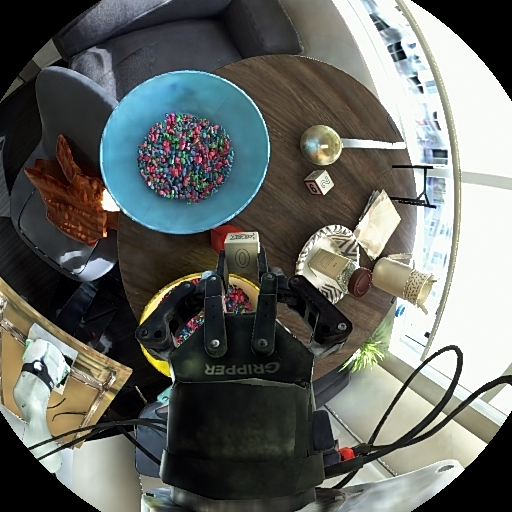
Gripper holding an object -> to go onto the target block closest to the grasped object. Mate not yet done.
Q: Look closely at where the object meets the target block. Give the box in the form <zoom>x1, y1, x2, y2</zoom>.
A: <zoom>190, 190, 290, 290</zoom>
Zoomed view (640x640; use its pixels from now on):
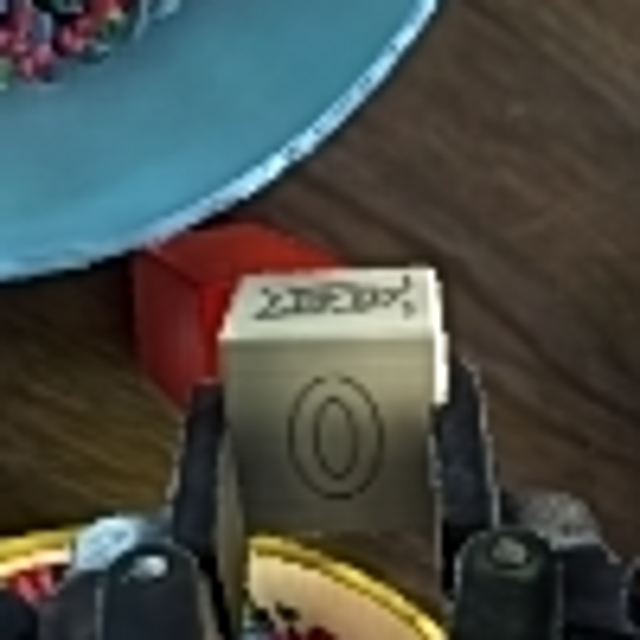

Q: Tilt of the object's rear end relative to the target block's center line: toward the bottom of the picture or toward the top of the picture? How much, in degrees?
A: down, 5.7°

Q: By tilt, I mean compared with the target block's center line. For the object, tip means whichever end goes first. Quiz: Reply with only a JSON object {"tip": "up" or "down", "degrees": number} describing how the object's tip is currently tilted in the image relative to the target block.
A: {"tip": "up", "degrees": 5.7}

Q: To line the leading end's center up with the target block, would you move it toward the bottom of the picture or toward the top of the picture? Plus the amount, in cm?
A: down, 0.5 cm

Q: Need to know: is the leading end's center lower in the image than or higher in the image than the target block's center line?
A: higher

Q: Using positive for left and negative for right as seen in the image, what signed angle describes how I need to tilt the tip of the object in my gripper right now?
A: 21.8°

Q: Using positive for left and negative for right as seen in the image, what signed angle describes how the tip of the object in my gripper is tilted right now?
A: -21.8°

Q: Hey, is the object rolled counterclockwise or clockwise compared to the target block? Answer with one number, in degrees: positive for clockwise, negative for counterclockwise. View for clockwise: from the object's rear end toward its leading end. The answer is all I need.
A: -1.6
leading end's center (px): x=341, y=361
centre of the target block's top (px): x=284, y=358
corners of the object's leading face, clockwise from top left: x=238, y=273, x=434, y=264, x=440, y=444, x=254, y=452
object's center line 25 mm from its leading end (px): x=337, y=424
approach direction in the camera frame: [-0.40, -0.27, 0.87]
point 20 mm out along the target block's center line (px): x=323, y=387
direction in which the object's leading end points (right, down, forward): [-0.03, -0.39, 0.92]

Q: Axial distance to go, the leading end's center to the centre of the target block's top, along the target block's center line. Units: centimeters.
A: Unclear at this size: about 1.1 to 3.5 cm. A closer look would help.
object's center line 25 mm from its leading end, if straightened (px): x=404, y=403
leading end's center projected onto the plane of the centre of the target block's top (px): x=291, y=327
